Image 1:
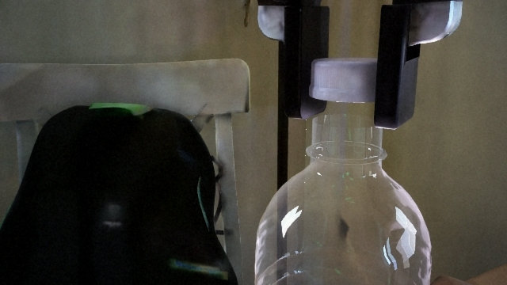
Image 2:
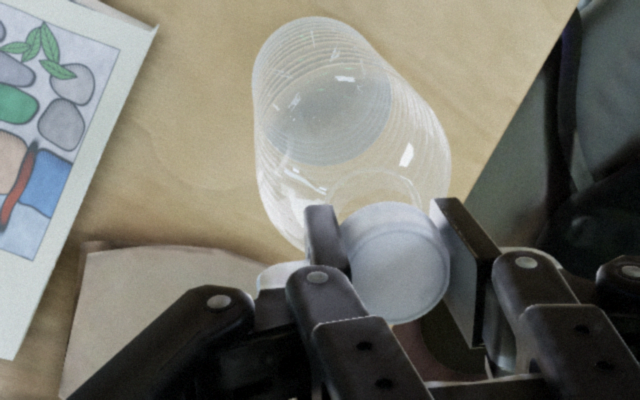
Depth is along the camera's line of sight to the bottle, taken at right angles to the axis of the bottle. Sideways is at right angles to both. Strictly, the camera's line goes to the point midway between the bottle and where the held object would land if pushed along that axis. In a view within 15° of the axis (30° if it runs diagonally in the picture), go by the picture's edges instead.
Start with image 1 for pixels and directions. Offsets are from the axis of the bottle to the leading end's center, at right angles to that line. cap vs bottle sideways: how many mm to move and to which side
1 mm, left
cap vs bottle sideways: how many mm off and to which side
1 mm, right
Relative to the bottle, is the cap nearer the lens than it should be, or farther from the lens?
Farther
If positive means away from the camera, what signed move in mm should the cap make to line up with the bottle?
-2 mm
